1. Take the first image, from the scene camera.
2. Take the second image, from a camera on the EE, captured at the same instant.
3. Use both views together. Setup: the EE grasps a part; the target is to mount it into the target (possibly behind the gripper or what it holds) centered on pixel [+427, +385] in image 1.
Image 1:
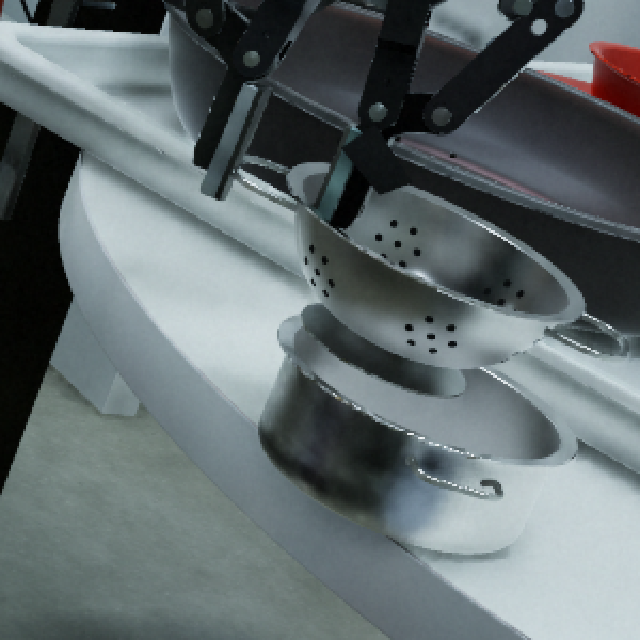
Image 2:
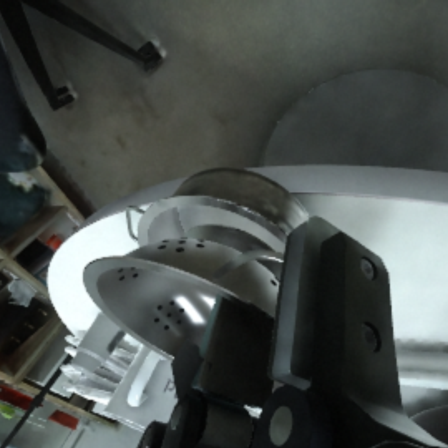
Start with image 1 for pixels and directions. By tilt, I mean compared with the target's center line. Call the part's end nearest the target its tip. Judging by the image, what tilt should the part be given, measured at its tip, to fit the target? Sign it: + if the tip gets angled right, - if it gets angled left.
3.1°

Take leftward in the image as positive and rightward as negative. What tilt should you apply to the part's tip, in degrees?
-3.1°

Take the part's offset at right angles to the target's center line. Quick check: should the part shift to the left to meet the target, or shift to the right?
It should shift to the right.

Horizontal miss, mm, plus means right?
-17.2 mm
